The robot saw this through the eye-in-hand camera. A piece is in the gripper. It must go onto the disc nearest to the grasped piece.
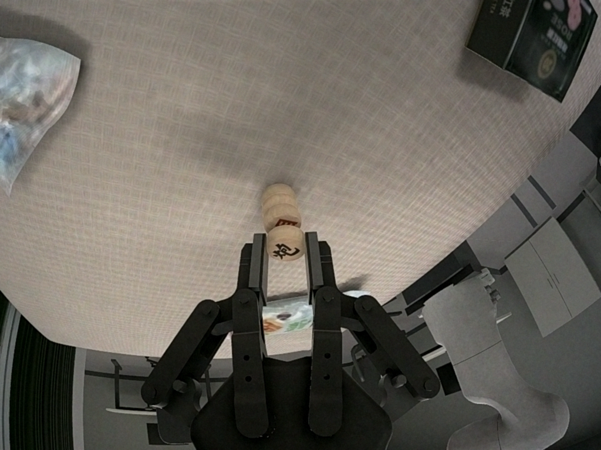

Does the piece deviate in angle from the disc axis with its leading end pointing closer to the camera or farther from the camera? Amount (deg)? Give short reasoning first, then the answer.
If it were straight, the piece would be seen about 54° from end-on
It's seen about 49° from end-on
Its rear end leans 54 - 49 = 5° closer to the camera, so its leading end points farther from the camera
So: Farther, 5°

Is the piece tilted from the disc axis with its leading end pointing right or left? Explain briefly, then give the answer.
Leading end at [286, 237]
10 mm back along its center line: [286, 249]
If it were straight, that would be at [289, 250]
The difference has a component of 2.7 px left
At about 1.7 px/mm, that's 2.7 / 1.7 = 1.6 mm
Its rear end leans asin(1.6 / 10) = 9° that way, so its leading end points right
So: Right
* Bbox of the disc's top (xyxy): [265, 215, 301, 238]
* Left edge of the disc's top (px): [265, 231]
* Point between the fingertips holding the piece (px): [286, 251]
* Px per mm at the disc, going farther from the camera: 1.0
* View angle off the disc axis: 51°
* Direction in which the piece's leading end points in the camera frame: [-0.05, -0.73, 0.69]
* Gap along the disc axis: 7.4 mm
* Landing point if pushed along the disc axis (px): [284, 227]
